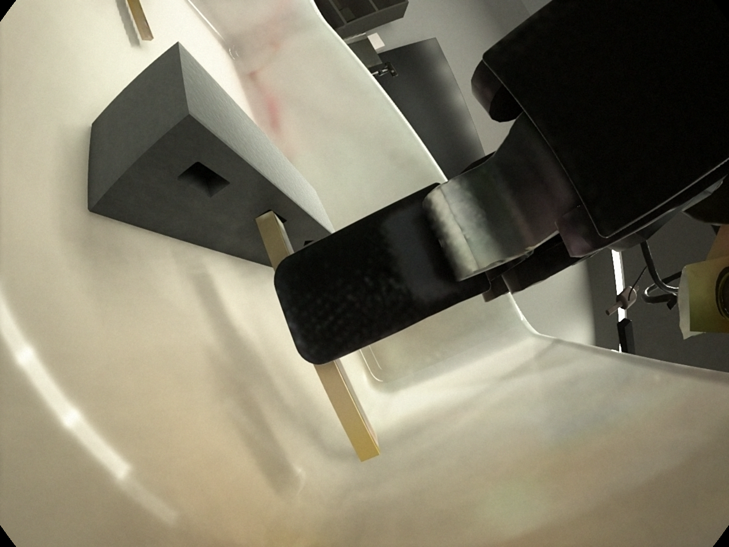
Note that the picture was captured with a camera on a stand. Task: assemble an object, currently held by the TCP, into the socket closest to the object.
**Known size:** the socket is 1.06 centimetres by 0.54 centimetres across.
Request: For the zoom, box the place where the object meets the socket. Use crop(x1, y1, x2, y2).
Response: crop(210, 150, 330, 270)
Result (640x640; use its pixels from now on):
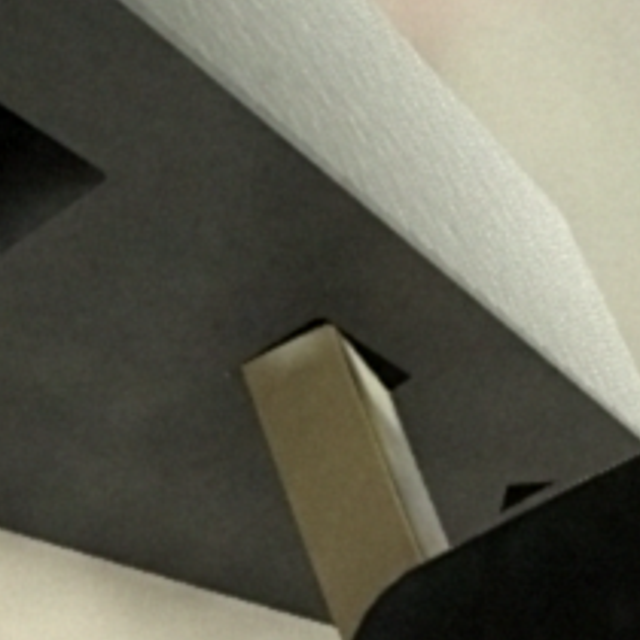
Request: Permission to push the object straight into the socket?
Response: Not yet. Twist the object 11 degrees counterclockwise, as seen from its back end. Shift the object 6 mm to the far side. Then push it straight in.
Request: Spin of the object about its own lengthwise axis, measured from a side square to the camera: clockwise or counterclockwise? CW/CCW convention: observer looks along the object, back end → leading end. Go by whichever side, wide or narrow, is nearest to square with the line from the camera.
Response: Counterclockwise
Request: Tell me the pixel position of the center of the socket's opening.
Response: (324,375)
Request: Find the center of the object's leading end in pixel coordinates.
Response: (316,372)
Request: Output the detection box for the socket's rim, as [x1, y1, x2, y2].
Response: [225, 315, 413, 428]
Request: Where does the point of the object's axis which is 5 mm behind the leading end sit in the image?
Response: (352,468)
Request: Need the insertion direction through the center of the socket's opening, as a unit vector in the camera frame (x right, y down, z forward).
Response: [-0.44, -0.88, 0.18]
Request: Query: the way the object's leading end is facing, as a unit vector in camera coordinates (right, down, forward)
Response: [-0.42, -0.89, 0.17]
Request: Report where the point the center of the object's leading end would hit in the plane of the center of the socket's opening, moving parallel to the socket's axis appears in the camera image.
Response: (295,319)
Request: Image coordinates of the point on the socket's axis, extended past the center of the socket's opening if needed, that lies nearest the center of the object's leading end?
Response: (344,426)
